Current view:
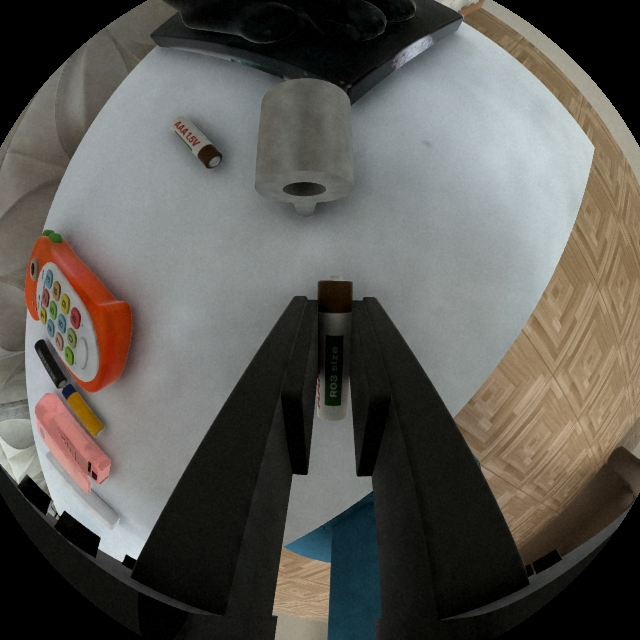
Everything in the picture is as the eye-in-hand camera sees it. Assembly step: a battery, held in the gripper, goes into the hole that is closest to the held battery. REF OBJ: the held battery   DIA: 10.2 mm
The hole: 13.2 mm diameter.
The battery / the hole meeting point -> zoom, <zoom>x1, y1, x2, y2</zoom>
<zoom>170, 70, 500, 400</zoom>
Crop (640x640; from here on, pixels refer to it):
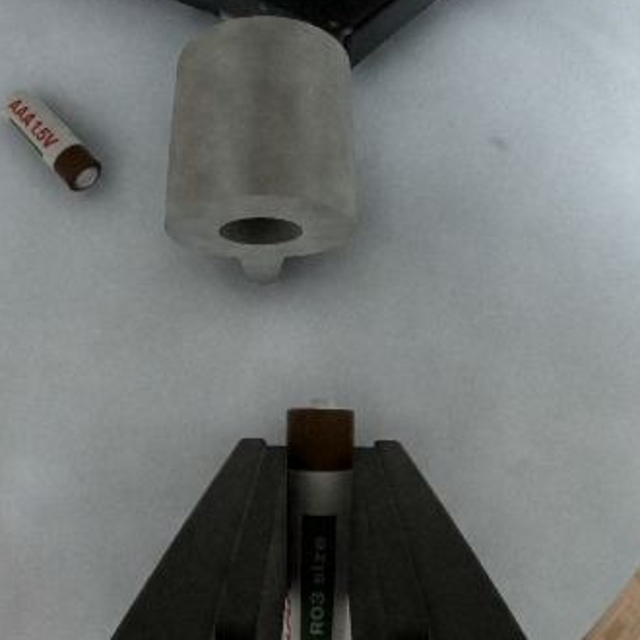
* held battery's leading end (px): x=320, y=398
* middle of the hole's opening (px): x=260, y=232
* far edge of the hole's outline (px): x=263, y=244
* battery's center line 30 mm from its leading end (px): x=317, y=591
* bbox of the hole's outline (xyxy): [218, 217, 303, 244]
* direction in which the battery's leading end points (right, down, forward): [0.01, -0.98, -0.19]
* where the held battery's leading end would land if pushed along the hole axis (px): x=319, y=224
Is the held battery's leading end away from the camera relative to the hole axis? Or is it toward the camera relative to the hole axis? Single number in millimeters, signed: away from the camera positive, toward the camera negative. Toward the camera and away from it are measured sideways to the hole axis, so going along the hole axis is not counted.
-3
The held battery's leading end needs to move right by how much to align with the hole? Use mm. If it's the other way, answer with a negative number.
-9
